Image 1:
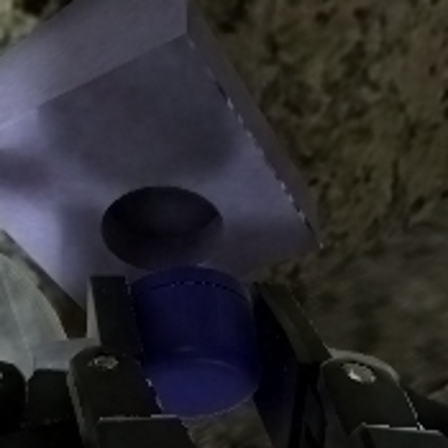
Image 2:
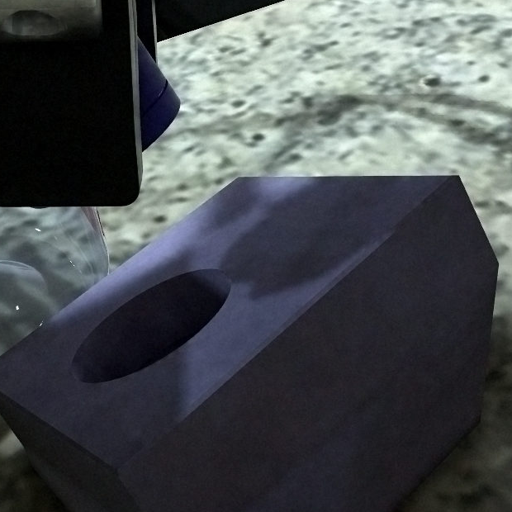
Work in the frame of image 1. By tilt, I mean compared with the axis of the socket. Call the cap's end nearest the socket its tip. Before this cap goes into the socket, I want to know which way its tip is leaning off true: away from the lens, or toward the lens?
Toward the lens
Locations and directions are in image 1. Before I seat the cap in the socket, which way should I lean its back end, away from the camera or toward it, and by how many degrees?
Toward the camera, by 4.3 degrees.
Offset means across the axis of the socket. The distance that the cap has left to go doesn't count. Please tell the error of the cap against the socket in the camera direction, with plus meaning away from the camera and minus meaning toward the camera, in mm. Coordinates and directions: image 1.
-9 mm
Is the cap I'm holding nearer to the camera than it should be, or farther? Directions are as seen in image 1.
It's nearer than it should be.
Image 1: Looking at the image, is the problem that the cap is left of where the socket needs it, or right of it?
It's right of it.
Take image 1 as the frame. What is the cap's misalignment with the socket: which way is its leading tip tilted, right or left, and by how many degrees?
Left, 3.9 degrees
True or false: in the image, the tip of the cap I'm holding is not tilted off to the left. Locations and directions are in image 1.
False
